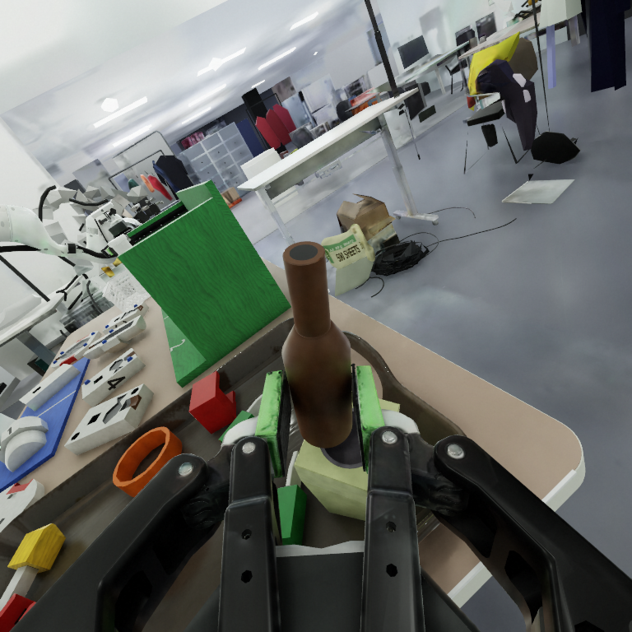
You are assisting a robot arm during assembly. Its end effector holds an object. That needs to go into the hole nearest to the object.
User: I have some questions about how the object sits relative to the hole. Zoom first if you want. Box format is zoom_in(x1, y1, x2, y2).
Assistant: zoom_in(180, 250, 420, 490)
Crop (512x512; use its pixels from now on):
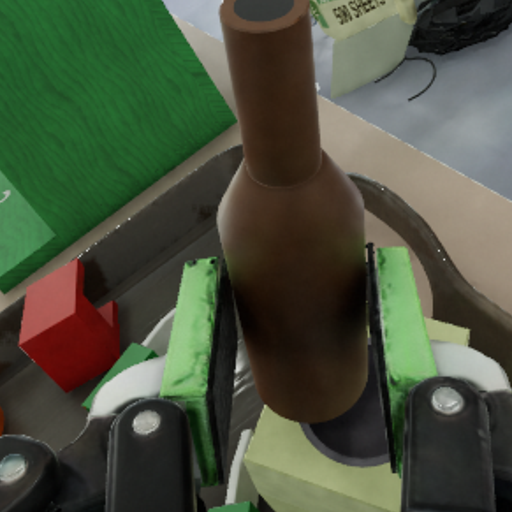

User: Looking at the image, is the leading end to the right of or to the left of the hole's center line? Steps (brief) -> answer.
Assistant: Leading end at [310, 368], hole at [361, 398]
Gap along the axis ≈ 23.5 mm
Pushed straight in, it lands at [319, 406]
Its miss has a component of 43.0 px to the left
Scale that way ≈ 3.74 px/mm
Offset = 43.0 / 3.74 = 11.5 mm
Answer: left

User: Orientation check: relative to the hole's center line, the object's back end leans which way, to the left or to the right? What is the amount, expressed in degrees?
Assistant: right, 2 degrees

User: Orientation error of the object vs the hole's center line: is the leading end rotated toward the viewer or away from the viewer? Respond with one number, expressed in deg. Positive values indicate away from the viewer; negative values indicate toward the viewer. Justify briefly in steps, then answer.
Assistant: If it were straight, the object would be seen about 25° from end-on
It's seen about 30° from end-on
Its back end leans 30 - 25 = 5° away from the viewer, so its leading end points toward the viewer
Answer: -5
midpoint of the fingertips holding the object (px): [300, 292]
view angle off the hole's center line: 23 degrees
